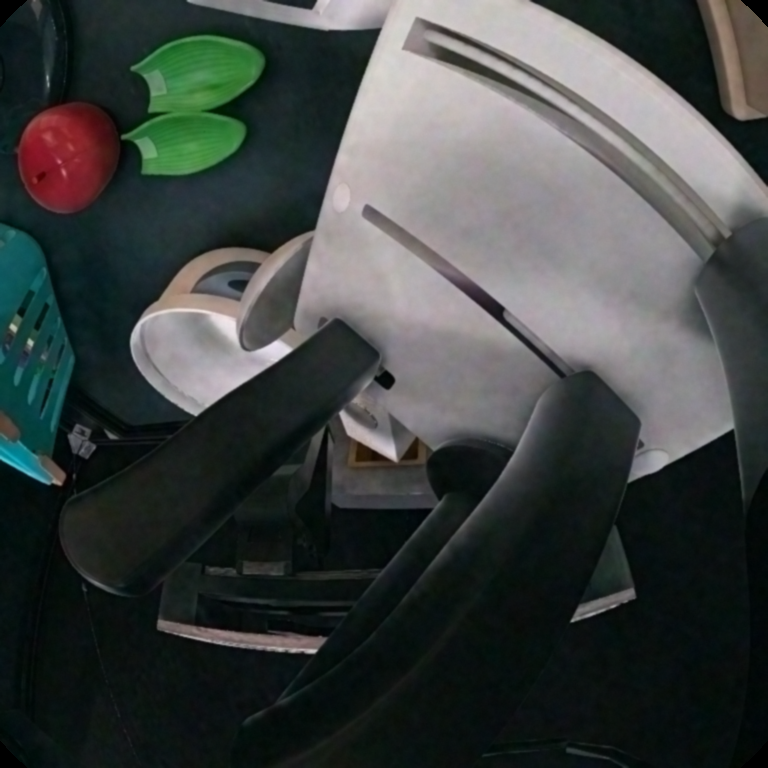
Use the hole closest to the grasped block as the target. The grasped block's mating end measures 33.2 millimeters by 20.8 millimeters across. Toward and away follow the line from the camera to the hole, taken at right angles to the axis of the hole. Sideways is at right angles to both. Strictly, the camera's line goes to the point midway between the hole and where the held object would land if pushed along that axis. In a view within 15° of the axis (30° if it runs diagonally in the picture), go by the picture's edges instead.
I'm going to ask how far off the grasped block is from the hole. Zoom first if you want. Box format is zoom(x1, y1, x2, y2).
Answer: zoom(330, 390, 460, 520)
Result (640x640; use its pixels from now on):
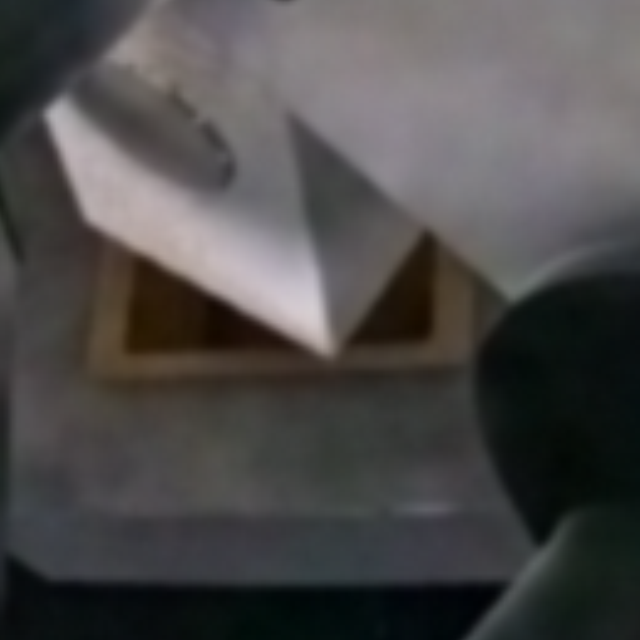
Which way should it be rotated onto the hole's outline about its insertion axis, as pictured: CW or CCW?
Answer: CCW
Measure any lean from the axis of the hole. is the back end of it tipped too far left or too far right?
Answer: right
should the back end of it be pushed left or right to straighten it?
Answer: left
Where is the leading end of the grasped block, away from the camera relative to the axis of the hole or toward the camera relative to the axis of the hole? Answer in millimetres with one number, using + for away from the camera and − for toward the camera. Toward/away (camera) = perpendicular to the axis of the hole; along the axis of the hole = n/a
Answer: -0.1
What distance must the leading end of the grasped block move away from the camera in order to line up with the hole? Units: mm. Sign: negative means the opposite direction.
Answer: 0.1
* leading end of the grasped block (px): (258, 219)
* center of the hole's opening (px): (282, 252)
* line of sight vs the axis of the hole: 32°
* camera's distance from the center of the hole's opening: 20.1 cm
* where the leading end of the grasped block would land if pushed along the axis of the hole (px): (283, 252)
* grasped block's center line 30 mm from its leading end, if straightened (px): (155, 79)
